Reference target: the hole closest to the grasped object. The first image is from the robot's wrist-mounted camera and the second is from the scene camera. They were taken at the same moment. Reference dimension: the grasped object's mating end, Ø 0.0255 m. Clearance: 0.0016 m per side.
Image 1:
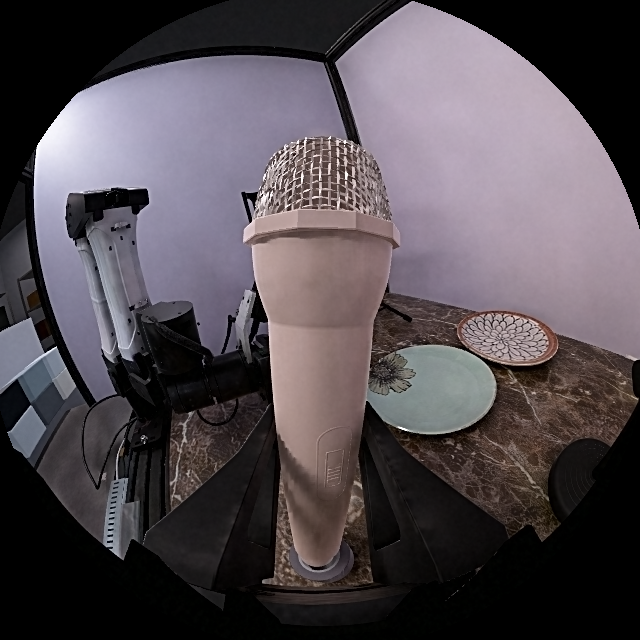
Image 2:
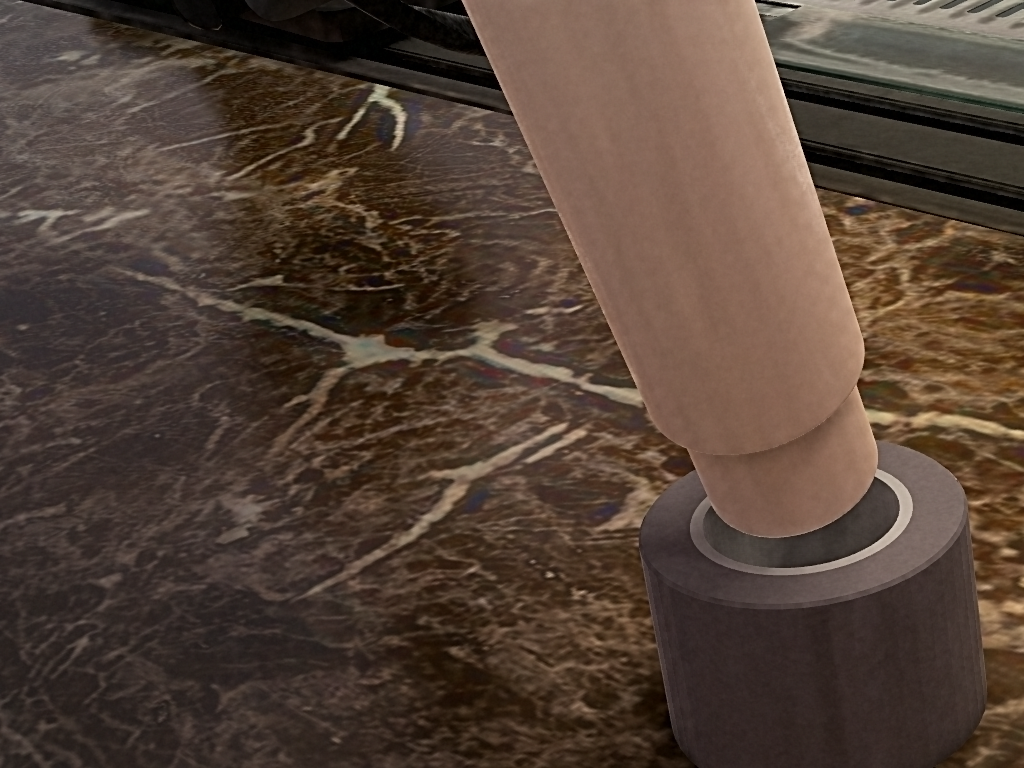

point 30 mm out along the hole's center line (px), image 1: [309, 548]

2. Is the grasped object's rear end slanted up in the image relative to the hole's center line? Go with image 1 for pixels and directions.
yes
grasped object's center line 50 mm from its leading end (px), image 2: [693, 215]
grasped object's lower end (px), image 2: [794, 476]
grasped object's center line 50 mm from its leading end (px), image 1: [317, 526]
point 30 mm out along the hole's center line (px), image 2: [773, 331]
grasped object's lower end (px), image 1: [316, 553]
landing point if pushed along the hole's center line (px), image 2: [799, 514]
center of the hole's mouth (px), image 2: [800, 515]
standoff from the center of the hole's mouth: 0.64 cm
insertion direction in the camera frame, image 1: [0.20, 0.91, 0.36]
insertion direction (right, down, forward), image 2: [0.18, 0.88, 0.43]
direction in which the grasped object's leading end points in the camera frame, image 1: [-0.01, 0.99, 0.16]
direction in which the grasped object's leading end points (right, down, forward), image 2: [0.34, 0.71, 0.61]

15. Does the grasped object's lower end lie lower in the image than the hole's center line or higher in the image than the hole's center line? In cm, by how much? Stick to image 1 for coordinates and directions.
lower, 0.02 cm
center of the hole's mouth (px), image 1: [318, 554]
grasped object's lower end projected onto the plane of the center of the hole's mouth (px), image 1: [318, 554]
